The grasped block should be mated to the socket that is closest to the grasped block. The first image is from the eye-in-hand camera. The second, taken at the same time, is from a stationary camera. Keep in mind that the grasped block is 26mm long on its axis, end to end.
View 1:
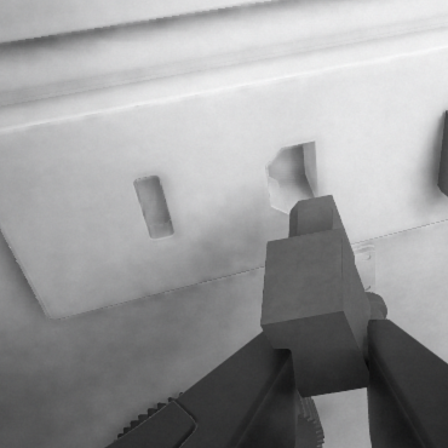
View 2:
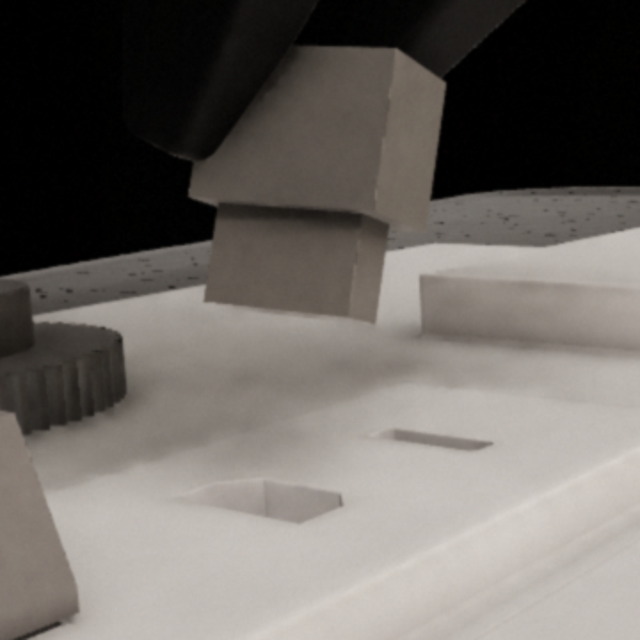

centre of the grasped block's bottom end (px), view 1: (322, 230)
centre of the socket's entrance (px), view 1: (294, 181)
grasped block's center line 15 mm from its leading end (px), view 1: (321, 298)
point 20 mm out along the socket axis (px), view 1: (322, 253)
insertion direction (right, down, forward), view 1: [-0.33, -0.66, 0.67]
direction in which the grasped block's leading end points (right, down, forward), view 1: [-0.06, -0.69, 0.72]
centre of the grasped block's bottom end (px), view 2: (294, 314)
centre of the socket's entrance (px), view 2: (264, 497)
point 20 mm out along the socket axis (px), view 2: (251, 311)
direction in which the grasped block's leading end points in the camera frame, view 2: [-0.13, 0.99, -0.07]
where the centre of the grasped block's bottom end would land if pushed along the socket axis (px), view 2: (306, 505)
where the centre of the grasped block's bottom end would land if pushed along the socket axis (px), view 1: (293, 158)
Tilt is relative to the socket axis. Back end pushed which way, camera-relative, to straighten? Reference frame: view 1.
Away from the camera.
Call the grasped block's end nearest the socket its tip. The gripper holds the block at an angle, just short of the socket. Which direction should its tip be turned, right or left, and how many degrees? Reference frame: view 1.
Left, 16 degrees
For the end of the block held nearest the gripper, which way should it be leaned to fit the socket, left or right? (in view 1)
right
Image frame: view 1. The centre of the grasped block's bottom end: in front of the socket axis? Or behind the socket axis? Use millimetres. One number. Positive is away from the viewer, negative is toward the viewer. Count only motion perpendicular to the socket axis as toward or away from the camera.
-6.1
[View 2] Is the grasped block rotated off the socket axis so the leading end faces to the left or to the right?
left
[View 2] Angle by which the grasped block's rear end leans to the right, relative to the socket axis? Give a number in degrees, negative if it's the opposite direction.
+12
